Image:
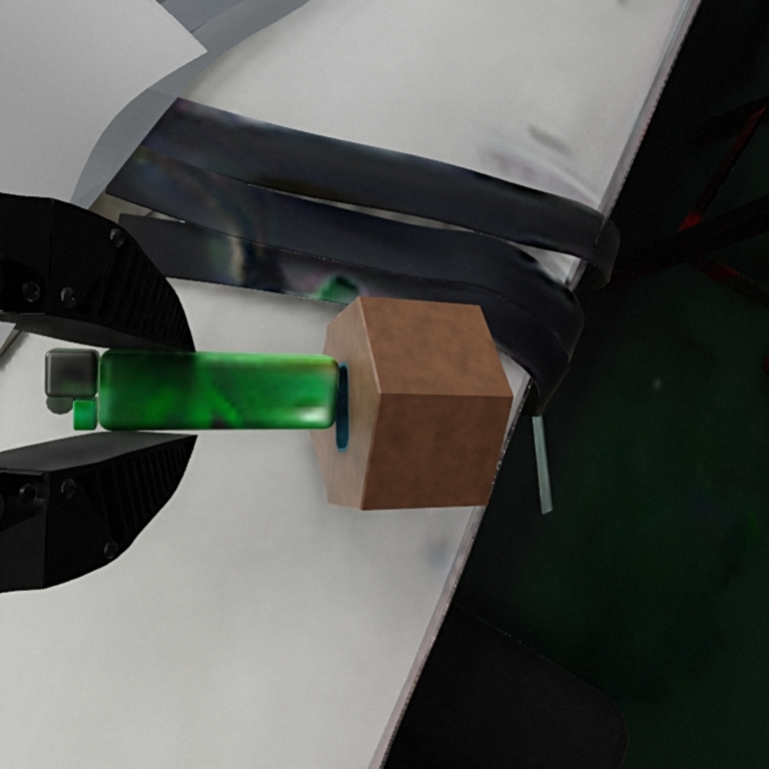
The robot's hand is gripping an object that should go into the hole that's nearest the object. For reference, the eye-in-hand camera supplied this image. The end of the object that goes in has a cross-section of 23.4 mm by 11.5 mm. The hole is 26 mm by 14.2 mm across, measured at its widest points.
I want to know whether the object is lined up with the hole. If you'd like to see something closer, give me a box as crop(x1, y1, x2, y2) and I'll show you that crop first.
crop(20, 230, 400, 610)
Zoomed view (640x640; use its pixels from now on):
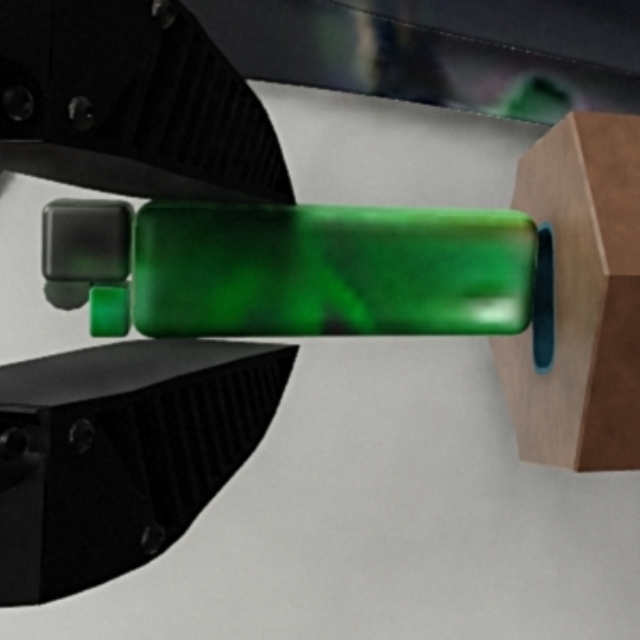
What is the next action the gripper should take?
Turn the object 16.8 degrees anticlockwise, as seen from its rear end. Move the object 0.0046 m toward the bottom of the picture. Then guide it straight in.
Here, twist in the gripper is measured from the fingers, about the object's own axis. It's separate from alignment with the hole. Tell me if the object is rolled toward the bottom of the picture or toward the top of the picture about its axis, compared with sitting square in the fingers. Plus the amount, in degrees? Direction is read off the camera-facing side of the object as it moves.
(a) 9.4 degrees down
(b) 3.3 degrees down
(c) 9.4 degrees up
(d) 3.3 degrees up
a
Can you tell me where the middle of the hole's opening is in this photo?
(542, 298)
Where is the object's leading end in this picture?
(532, 273)
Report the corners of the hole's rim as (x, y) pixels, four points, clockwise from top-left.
(532, 235), (552, 223), (554, 366), (533, 369)
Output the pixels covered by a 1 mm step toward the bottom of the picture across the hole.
5.4
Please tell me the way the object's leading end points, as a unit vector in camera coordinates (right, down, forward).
[0.94, 0.03, 0.33]
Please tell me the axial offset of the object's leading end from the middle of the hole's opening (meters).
0.0019
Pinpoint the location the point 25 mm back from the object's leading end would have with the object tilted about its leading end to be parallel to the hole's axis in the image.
(397, 269)
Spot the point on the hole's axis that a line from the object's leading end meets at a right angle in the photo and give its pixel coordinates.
(532, 298)
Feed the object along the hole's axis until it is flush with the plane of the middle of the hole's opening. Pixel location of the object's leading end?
(542, 273)
